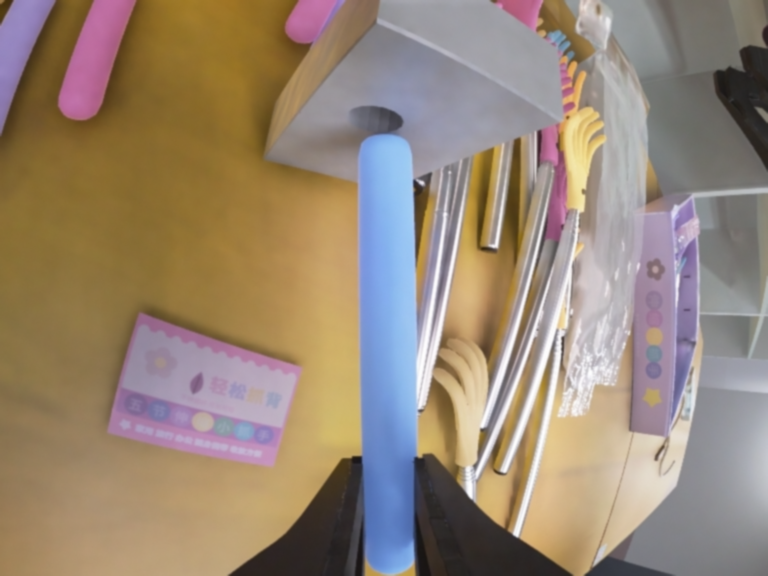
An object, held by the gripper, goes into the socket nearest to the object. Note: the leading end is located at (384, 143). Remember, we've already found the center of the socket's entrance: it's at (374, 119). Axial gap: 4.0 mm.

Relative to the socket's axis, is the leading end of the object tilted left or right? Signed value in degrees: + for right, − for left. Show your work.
Leading end at (384, 143)
50 mm back along its center line: (388, 352)
If it were straight, that would be at (361, 351)
The difference has a component of 27.0 px right
At about 4.42 px/mm, that's 27.0 / 4.42 = 6.1 mm
Its tail end leans asin(6.1 / 50) = 7° that way, so its leading end points left
So: -7
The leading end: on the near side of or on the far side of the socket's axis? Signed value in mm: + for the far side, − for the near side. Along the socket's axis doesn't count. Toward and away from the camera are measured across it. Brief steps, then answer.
Leading end at (384, 143), socket at (374, 119)
Gap along the axis ≈ 4.0 mm
Pushed straight in, it lands at (386, 128)
Its miss has a component of 7.7 px to the far side
Scale that way ≈ 1.86 px/mm
Offset = 7.7 / 1.86 = 4.1 mm
So: +4.1
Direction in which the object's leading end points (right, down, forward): [-0.01, -1.00, 0.07]
